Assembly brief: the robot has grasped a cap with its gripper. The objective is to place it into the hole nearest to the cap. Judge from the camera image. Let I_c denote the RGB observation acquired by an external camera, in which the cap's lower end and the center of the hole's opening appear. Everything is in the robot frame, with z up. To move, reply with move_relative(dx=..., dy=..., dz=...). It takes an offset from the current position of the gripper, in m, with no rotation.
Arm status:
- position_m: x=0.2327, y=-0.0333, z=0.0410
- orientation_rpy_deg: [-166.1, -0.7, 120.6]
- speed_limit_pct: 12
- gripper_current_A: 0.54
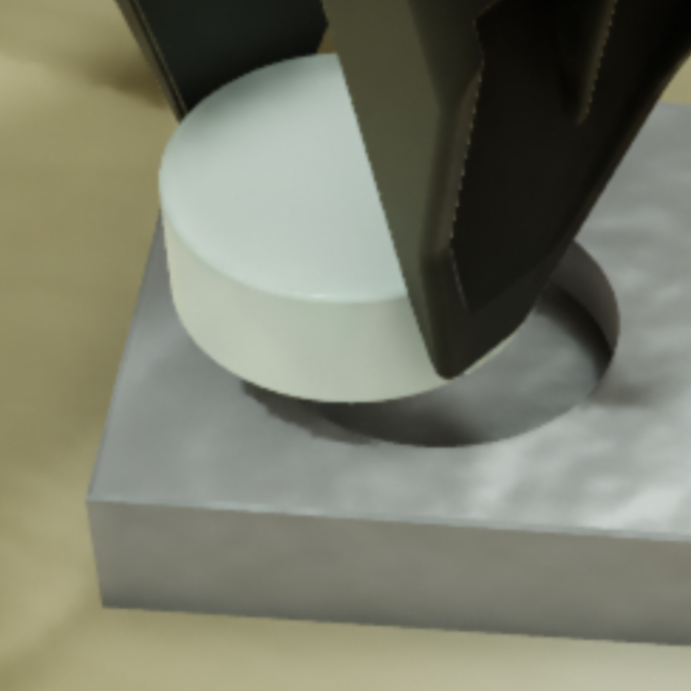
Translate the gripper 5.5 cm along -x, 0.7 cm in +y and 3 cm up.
move_relative(dx=-0.0550, dy=0.0070, dz=0.0300)
